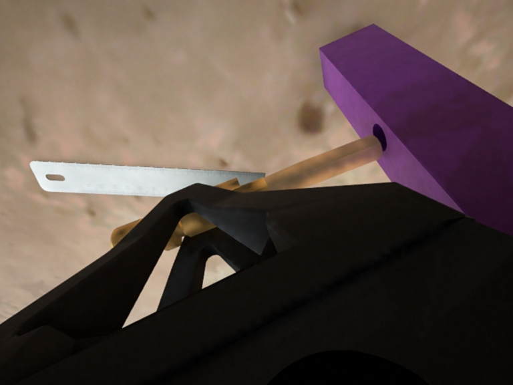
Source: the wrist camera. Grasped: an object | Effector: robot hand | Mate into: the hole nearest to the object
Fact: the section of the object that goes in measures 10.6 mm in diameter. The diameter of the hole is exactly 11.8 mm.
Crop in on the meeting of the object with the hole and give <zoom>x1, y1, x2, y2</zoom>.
<zoom>290, 70, 440, 220</zoom>
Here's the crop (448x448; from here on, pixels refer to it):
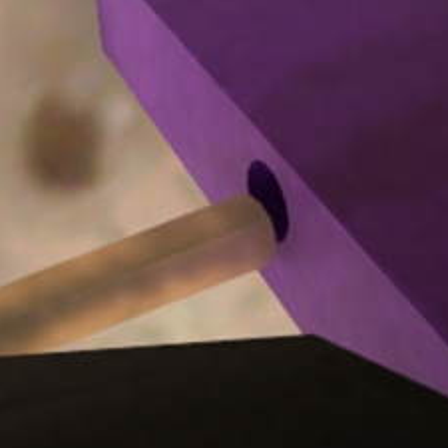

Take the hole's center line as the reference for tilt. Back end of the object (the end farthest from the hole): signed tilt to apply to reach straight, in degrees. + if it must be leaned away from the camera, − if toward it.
15°

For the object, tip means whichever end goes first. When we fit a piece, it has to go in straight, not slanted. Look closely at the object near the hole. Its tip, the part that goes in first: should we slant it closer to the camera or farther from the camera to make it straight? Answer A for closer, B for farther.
A

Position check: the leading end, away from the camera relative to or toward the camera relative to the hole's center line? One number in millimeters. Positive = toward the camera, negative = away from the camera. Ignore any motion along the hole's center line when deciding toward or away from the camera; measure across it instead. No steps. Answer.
0.0

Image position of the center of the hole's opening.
(266,202)

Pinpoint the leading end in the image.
(248,231)

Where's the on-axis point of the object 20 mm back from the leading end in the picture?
(117,282)

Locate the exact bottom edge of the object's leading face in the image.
(261,267)

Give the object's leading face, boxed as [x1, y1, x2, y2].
[223, 194, 275, 267]

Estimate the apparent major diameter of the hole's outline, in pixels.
86

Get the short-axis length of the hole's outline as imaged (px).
34

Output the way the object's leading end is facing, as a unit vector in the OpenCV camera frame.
[0.93, -0.36, 0.06]

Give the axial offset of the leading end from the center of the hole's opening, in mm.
3.4

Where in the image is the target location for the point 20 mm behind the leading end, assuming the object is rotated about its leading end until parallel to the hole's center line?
(106,280)

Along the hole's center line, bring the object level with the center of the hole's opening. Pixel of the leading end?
(273,222)
